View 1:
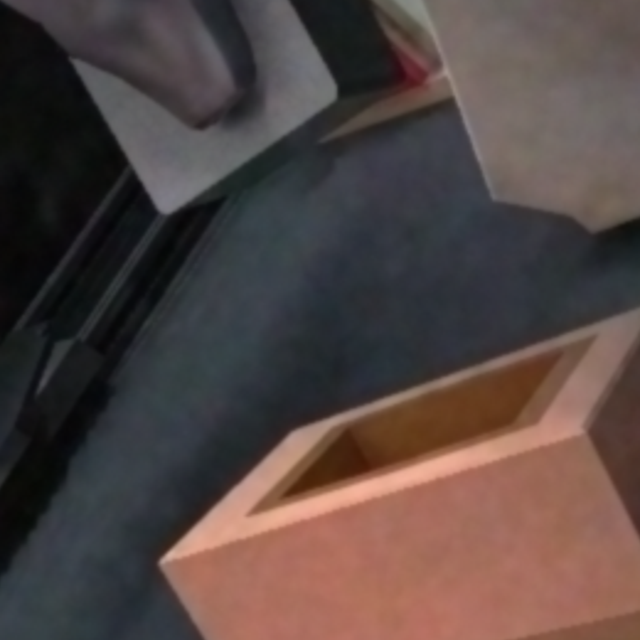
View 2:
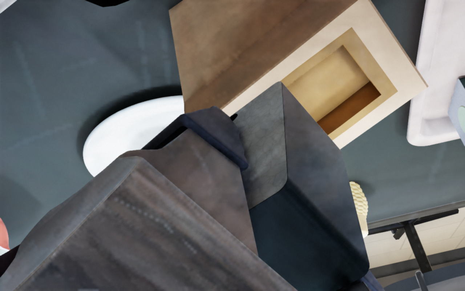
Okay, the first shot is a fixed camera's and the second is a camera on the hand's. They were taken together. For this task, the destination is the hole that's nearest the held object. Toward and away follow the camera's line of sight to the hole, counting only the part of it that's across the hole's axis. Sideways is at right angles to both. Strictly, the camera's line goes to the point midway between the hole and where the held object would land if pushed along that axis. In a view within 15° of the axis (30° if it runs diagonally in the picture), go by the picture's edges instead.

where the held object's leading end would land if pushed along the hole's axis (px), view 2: (228, 84)

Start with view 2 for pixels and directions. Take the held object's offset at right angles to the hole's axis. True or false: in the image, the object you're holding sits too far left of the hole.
True

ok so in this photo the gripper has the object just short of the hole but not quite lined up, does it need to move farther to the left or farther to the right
farther to the right
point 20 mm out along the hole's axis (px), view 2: (329, 142)
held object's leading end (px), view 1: (287, 149)
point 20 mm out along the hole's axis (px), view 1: (351, 296)
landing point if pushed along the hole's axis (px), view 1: (410, 379)

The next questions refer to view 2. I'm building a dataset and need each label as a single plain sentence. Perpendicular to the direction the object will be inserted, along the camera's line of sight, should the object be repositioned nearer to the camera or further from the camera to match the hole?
It should be repositioned further from the camera.
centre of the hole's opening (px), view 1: (421, 425)
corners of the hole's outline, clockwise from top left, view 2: (241, 121), (342, 42), (382, 95), (285, 165)
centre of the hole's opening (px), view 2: (311, 108)
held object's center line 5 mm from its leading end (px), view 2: (244, 172)
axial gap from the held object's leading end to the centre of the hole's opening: 39.9 mm
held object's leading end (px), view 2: (245, 159)

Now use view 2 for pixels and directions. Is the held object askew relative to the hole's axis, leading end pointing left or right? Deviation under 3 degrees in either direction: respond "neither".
right

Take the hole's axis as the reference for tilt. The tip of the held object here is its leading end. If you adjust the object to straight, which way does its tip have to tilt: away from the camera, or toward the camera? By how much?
Toward the camera, 4 degrees
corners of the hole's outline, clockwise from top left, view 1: (349, 425), (566, 349), (510, 426), (275, 502)

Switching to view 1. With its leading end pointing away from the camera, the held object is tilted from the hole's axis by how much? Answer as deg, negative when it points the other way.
-9

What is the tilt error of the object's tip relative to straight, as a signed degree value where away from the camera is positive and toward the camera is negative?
-9°

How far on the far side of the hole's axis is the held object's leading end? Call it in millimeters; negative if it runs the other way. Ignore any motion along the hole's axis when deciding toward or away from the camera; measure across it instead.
27.7
